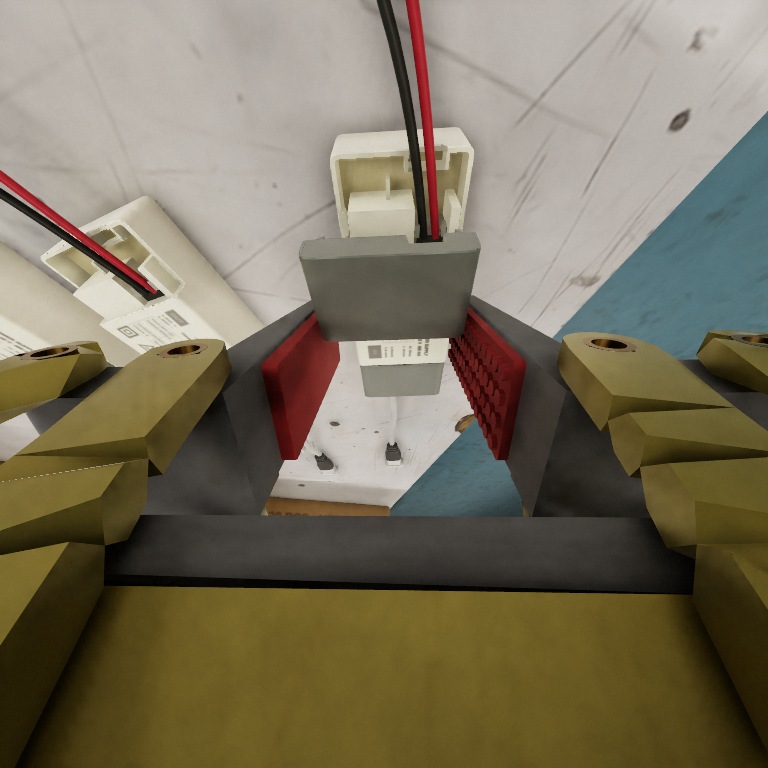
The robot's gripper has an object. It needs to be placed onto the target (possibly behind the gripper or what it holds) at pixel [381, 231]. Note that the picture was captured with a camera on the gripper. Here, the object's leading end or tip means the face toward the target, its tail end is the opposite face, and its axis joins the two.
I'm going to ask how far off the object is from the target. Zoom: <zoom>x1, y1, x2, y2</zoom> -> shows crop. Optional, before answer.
<zoom>290, 140, 520, 370</zoom>
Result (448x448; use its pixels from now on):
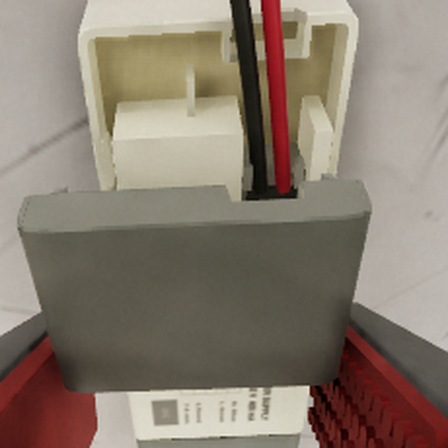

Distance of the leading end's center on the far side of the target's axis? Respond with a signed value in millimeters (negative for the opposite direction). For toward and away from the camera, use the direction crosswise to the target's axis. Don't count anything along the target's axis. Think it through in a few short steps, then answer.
Leading end at (195, 252), target at (178, 178)
Gap along the axis ≈ 15.9 mm
Pushed straight on, it lands at (193, 198)
Its miss has a component of 20.0 px away from the camera
Scale that way ≈ 6.28 px/mm
Offset = 20.0 / 6.28 = 3.2 mm
So: +3.2

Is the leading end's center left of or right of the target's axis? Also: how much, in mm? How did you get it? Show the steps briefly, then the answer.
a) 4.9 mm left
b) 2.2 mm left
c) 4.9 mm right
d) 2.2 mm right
Leading end at (195, 252), target at (178, 178)
Gap along the axis ≈ 15.9 mm
Pushed straight on, it lands at (193, 198)
Its miss has a component of 13.7 px right
Scale that way ≈ 6.27 px/mm
Offset = 13.7 / 6.27 = 2.2 mm
So: d

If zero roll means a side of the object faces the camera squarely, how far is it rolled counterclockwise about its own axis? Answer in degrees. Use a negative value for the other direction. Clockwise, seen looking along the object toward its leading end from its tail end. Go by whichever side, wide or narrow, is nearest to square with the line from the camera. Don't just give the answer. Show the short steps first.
Across its leading end, its midline runs from (74, 257) to (319, 247)
Square to the camera, that would run from (73, 254) to (319, 250)
So it's rolled about 2° counterclockwise
So: +2

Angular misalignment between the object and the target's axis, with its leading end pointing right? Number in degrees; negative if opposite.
+1

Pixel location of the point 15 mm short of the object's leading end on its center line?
(196, 316)

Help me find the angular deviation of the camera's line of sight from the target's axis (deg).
25 deg

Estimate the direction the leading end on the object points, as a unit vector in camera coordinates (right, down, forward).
[0.01, -0.79, 0.62]

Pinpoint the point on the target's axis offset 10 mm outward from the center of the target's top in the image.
(179, 211)

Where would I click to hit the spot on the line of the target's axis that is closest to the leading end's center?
(179, 232)
